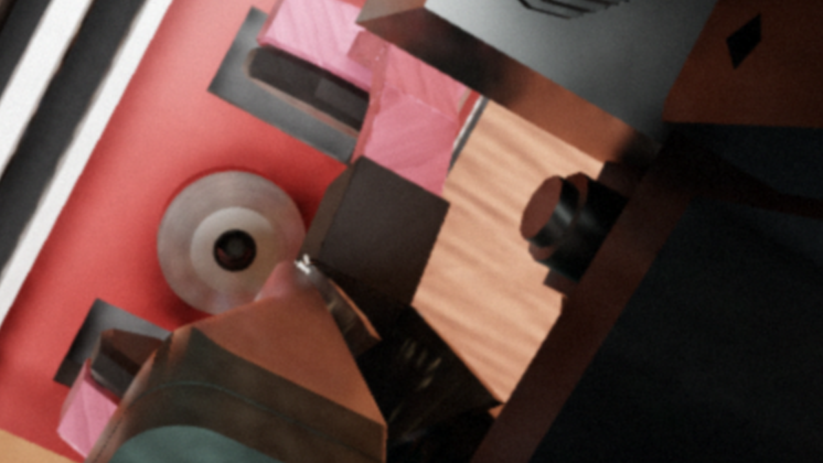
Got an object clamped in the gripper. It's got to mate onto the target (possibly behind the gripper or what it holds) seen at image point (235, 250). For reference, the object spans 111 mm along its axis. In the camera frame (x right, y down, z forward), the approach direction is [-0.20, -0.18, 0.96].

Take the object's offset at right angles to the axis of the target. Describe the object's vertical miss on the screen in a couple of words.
Too far up

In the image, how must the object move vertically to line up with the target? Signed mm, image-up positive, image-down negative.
-6 mm

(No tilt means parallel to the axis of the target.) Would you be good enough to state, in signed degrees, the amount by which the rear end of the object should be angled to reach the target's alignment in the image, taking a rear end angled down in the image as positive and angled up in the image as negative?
+4°

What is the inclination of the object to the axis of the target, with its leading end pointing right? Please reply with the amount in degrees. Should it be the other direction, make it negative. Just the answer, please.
0

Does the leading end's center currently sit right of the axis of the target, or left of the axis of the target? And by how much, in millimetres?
Right, 3 mm

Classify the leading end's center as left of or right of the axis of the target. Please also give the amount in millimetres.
Right, 3 mm

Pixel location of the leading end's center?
(251,234)

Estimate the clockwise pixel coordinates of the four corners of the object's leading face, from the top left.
(317,15), (392,58), (186,449), (107,413)

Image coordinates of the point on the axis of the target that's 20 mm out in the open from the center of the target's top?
(243,270)

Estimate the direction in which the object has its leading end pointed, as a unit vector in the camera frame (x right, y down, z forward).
[-0.20, -0.10, 0.97]

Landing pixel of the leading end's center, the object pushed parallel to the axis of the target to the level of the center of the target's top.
(247,227)
